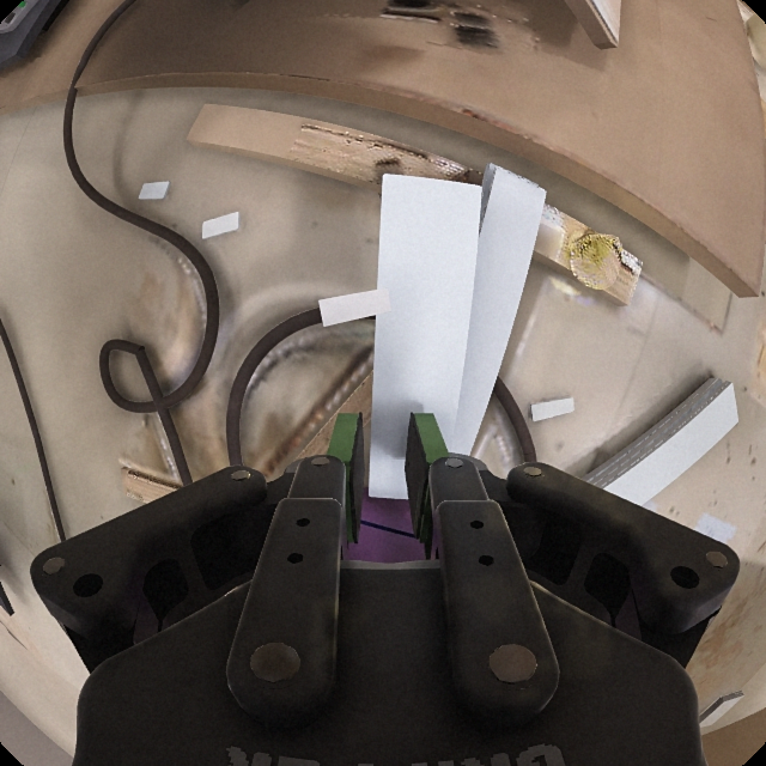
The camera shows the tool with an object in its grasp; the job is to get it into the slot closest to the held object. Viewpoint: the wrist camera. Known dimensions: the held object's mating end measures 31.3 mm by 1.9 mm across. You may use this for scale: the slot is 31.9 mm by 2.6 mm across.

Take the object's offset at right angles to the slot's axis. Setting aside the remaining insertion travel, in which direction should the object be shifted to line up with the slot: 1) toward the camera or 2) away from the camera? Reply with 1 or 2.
1

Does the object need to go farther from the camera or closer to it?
Closer to the camera, by 14.2 mm.

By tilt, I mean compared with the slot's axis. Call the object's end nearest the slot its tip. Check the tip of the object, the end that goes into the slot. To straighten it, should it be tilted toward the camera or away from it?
Toward the camera

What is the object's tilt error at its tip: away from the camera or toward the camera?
The tip is off by 8° away from the camera.

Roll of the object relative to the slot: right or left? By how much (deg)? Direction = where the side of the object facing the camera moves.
2 deg right

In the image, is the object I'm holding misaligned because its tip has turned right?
Yes
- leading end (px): (405, 498)
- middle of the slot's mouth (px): (396, 531)
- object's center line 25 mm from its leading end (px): (409, 447)
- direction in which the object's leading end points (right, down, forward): [-0.05, 0.95, 0.31]
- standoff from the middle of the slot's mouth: 7.6 mm
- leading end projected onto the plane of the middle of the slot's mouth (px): (399, 512)
